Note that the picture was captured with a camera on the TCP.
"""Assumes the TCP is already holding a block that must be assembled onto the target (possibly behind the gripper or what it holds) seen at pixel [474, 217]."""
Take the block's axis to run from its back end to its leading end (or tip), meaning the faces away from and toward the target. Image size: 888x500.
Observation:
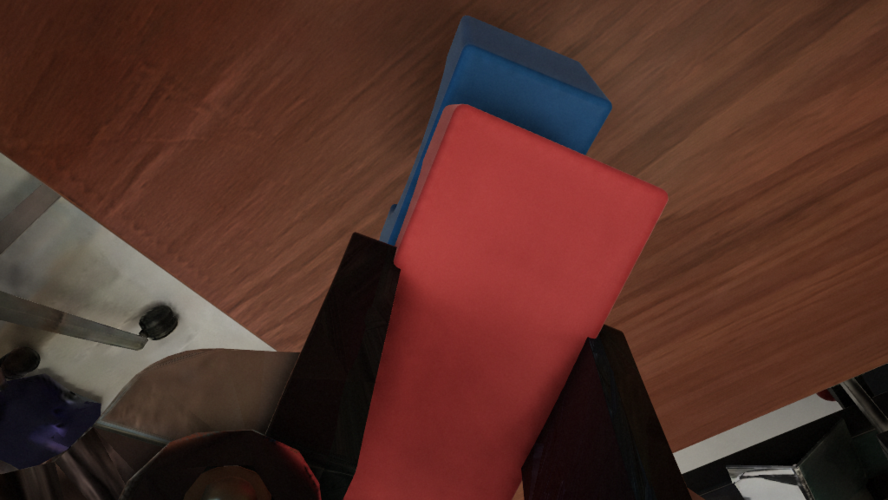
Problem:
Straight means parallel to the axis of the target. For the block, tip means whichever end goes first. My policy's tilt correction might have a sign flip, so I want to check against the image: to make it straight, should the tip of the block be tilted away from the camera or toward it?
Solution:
The tip should be tilted toward the camera.
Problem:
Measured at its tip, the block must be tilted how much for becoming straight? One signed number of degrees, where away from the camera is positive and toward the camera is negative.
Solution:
-18°
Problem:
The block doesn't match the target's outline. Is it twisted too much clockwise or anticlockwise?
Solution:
clockwise
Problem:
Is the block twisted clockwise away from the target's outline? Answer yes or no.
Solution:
Yes
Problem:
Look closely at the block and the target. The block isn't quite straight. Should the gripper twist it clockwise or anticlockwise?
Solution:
anticlockwise
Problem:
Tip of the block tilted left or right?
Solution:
Left
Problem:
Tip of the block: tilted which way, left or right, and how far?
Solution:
5° to the left
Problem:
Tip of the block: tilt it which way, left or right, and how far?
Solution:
5° to the right
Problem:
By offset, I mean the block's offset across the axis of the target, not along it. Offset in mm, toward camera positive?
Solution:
-7.4 mm
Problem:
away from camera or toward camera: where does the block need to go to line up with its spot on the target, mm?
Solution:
toward camera, 7.4 mm
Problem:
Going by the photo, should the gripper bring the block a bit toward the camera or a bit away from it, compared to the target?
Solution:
A bit toward the camera, 7.4 mm.
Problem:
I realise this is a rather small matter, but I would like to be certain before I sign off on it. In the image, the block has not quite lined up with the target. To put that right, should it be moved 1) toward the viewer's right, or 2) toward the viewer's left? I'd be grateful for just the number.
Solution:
1
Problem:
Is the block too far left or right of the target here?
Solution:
left
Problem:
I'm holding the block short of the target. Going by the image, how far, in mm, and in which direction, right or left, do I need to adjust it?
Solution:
3.8 mm, right
